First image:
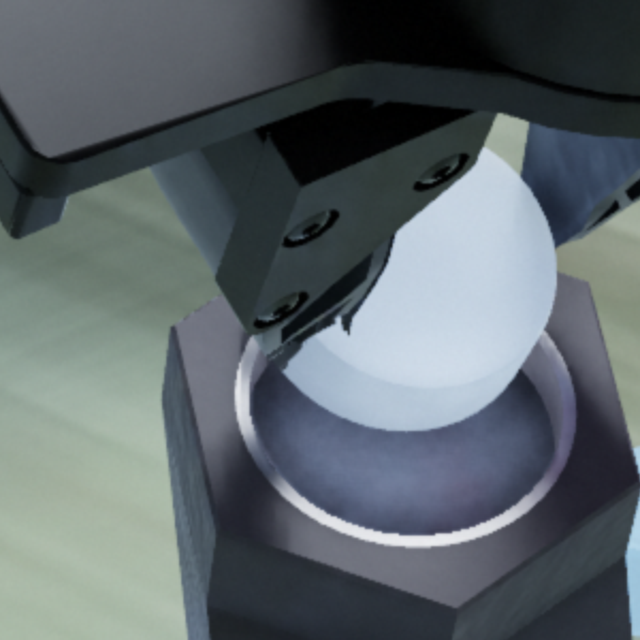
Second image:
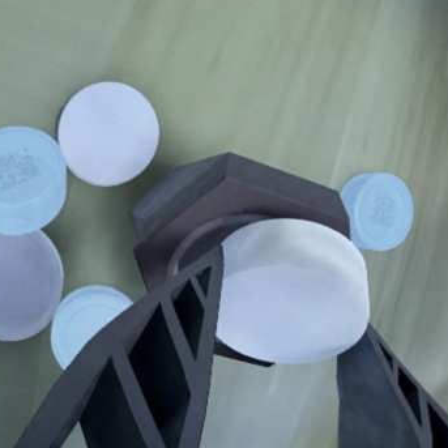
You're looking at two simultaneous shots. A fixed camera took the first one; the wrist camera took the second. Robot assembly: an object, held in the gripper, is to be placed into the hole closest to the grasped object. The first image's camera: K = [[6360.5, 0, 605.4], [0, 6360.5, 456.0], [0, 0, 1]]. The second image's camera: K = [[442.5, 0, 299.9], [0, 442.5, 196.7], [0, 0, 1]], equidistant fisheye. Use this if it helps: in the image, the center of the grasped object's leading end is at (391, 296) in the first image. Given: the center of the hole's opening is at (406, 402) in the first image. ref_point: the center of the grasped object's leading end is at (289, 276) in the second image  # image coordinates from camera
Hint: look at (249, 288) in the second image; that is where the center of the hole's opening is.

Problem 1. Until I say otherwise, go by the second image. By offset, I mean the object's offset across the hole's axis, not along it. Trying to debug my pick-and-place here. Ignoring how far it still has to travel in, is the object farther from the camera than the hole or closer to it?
Closer
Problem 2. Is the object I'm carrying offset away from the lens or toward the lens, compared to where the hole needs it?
It's offset toward the lens.
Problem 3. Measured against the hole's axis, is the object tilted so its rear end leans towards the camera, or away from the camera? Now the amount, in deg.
12° away
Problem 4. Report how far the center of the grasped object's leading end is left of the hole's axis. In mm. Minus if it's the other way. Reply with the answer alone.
-8.8
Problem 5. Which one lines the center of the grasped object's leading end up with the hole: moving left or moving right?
Left
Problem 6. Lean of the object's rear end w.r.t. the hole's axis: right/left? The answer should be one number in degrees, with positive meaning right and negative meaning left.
-7
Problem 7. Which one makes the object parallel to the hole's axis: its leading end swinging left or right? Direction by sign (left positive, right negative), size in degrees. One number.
7
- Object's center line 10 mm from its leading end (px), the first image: (413, 261)
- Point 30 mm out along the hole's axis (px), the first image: (435, 244)
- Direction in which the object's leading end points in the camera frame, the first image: [-0.26, 0.36, 0.89]
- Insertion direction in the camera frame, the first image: [-0.13, 0.55, 0.82]
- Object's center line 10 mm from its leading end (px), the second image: (286, 313)
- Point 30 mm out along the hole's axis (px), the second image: (249, 390)
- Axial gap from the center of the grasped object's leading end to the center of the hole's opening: 5.1 mm
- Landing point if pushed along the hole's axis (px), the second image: (287, 262)
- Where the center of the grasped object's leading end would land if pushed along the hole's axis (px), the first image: (387, 322)
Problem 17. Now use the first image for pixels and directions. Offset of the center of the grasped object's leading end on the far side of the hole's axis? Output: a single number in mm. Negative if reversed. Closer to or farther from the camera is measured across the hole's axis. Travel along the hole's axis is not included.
10.2
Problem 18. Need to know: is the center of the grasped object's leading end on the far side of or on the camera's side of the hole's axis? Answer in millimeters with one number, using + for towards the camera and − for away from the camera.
-10.2
